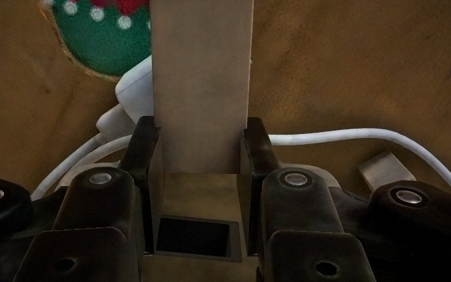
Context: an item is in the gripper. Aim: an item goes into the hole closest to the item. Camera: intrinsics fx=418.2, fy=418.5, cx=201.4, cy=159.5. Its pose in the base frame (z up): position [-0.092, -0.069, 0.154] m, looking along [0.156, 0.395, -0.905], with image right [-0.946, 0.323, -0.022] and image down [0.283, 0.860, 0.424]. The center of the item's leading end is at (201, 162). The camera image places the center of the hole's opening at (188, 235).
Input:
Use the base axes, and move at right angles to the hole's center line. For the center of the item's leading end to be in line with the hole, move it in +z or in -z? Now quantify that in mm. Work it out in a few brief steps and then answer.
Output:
Move right ≈ -1.7 mm, along [-0.91, 0.41, 0.02]
Move away from the camera ≈ 2.4 mm, along [-0.01, 0.01, -1.00]
z: -1.7 × 0.02 + 2.4 × -1.0 = -2.4 mm
Answer: -z, 2.4 mm
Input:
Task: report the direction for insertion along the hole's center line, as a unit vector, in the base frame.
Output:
[0.41, 0.91, 0.00]
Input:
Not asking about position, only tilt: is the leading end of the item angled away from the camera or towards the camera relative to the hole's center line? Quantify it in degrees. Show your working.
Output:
Leading end at (201, 162)
30 mm back along its center line: (202, 57)
If it were straight, that would be at (212, 58)
The difference has a component of 0.2 px away from the camera
At about 0.78 px/mm, that's 0.2 / 0.78 = 0.3 mm
Its tail end leans asin(0.3 / 30) = 1° that way, so its leading end points towards the camera
Answer: Towards, 1°
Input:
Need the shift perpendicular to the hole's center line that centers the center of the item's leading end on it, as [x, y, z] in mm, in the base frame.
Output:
[1.5, -0.7, -2.5]
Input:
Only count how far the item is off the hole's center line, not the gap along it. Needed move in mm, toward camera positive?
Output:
-2.4 mm
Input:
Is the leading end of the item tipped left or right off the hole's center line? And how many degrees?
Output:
Right, 5°
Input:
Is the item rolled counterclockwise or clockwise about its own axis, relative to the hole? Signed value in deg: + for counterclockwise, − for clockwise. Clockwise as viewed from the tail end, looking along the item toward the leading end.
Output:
-1
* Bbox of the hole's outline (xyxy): [141, 216, 231, 257]
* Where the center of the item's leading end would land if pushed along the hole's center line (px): (192, 241)
